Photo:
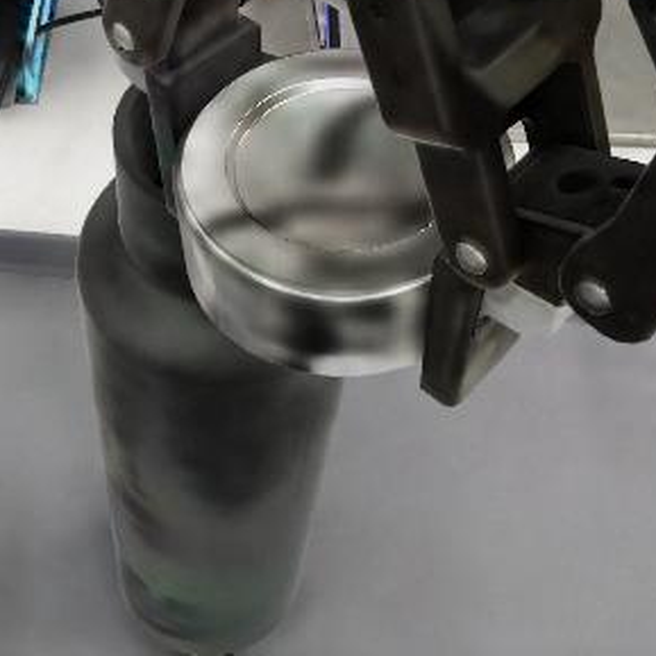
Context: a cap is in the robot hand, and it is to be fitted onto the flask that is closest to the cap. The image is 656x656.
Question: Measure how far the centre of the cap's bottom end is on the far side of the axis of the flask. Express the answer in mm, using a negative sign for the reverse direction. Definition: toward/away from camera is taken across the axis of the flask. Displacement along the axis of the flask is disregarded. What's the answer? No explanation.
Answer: -38.4

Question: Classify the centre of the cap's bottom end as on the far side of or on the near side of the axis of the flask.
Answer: Near side

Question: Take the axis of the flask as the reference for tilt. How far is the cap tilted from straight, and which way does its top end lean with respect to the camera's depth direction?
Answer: 2.4 degrees, top end away from the camera

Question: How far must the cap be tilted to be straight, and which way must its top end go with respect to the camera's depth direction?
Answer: 2.4 degrees, top end toward the camera

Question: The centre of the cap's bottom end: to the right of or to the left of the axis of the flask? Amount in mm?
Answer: 24.3 mm right

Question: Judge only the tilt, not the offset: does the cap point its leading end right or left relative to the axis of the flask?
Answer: Right

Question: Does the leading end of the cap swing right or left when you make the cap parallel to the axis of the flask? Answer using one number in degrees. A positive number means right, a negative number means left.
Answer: -6.2

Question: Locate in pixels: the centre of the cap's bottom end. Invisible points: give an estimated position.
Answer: (343, 245)

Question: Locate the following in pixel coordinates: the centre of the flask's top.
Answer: (230, 128)

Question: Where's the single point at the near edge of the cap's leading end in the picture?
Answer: (335, 378)

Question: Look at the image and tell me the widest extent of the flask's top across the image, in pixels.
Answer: 237

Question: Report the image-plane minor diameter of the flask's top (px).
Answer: 174

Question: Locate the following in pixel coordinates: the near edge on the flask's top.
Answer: (217, 221)

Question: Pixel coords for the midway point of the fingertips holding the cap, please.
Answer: (335, 291)

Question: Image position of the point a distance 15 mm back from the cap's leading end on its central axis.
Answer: (344, 189)

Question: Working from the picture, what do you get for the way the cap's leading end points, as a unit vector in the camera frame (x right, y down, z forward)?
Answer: [0.01, 0.60, 0.80]

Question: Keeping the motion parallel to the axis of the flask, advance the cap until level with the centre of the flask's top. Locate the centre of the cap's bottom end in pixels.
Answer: (335, 290)

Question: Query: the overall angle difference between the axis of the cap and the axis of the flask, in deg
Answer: 6.6
